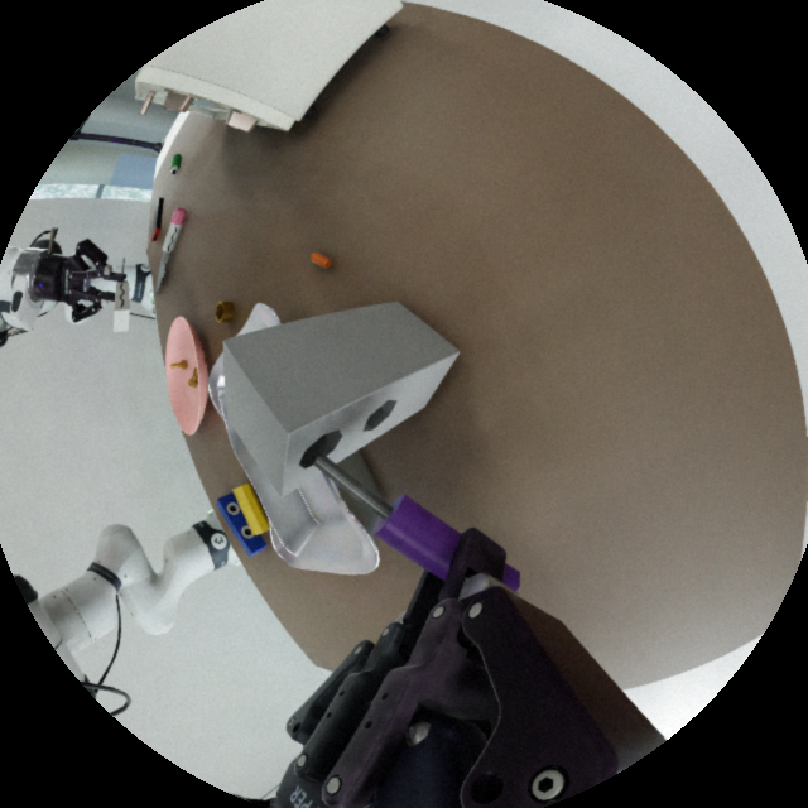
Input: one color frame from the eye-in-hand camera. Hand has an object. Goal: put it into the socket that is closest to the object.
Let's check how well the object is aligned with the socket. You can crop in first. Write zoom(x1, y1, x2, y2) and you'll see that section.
zoom(230, 430, 510, 710)
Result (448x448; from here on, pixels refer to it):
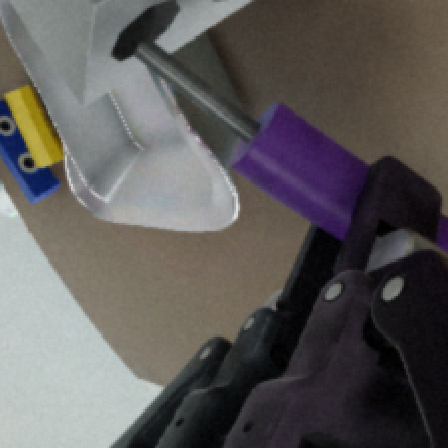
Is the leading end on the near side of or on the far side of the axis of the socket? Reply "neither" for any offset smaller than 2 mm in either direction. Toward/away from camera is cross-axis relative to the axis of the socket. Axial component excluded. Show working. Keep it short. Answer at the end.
Leading end at x=139, y=44, socket at x=146, y=31
Gap along the axis ≈ 4.1 mm
Pushed straight in, it lands at x=129, y=32
Its miss has a component of 9.8 px to the near side
Scale that way ≈ 1.36 px/mm
Offset = 9.8 / 1.36 = 7.2 mm
Answer: Near side
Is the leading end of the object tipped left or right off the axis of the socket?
Left
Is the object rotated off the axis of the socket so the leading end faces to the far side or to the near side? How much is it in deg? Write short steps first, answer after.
If it were straight, the object would be seen about 71° from end-on
It's seen about 81° from end-on
Its rear end leans 81 - 71 = 10° to the far side, so its leading end points to the near side
Answer: 10° to the near side
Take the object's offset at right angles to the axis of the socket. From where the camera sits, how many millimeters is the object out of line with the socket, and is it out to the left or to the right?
3.6 mm, to the left
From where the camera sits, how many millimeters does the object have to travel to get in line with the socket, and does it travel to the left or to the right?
3.6 mm, to the right
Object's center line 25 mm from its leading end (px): x=218, y=107
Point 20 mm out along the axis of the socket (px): x=194, y=87
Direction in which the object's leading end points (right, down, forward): [-0.79, -0.61, 0.04]
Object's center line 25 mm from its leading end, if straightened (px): x=205, y=120
